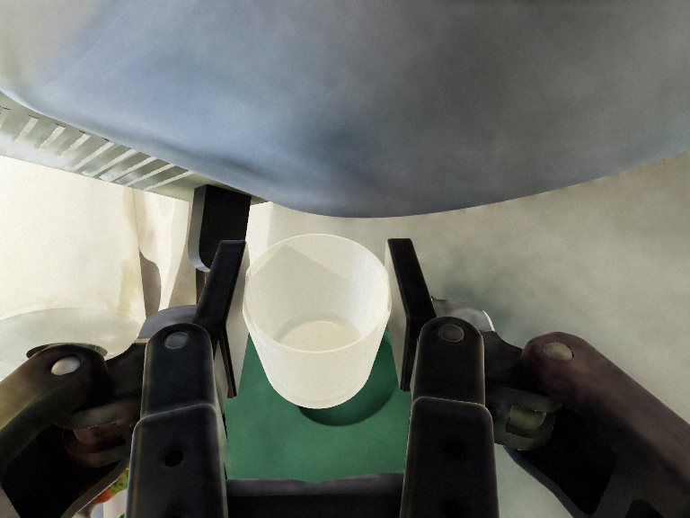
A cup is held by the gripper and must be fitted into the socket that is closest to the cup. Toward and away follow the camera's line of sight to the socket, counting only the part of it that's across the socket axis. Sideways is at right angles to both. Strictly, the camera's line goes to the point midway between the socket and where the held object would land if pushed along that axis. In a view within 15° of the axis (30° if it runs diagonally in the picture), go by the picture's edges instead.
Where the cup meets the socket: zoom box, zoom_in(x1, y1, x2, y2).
zoom_in(200, 220, 470, 490)
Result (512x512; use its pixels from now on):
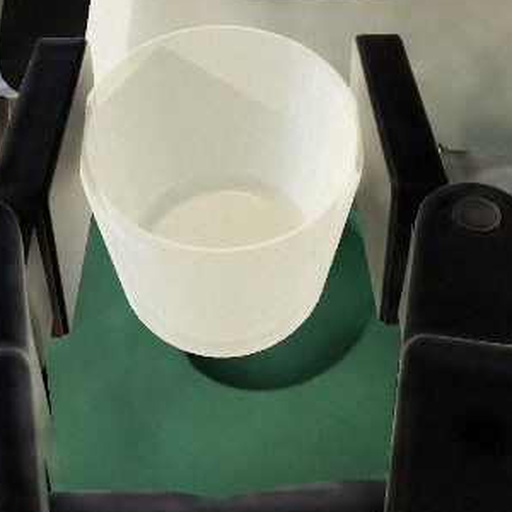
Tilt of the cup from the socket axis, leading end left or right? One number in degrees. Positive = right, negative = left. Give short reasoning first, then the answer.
Leading end at (224, 266)
30 mm back along its center line: (222, 164)
If it were straight, that would be at (169, 173)
The difference has a component of 50.8 px right
At about 7.06 px/mm, that's 50.8 / 7.06 = 7.2 mm
Its tail end leans asin(7.2 / 30) = 14° that way, so its leading end points left
So: -14
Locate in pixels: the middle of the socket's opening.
(268, 279)
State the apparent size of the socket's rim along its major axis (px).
225 px
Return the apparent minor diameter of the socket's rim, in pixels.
200 px
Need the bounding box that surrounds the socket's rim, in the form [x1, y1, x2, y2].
[161, 182, 379, 390]
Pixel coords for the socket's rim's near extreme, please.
(322, 373)
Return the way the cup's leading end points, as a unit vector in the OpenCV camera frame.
[-0.03, 0.64, 0.77]
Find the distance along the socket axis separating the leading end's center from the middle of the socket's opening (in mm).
7.2 mm
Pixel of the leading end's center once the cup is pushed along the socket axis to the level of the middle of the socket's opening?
(235, 284)
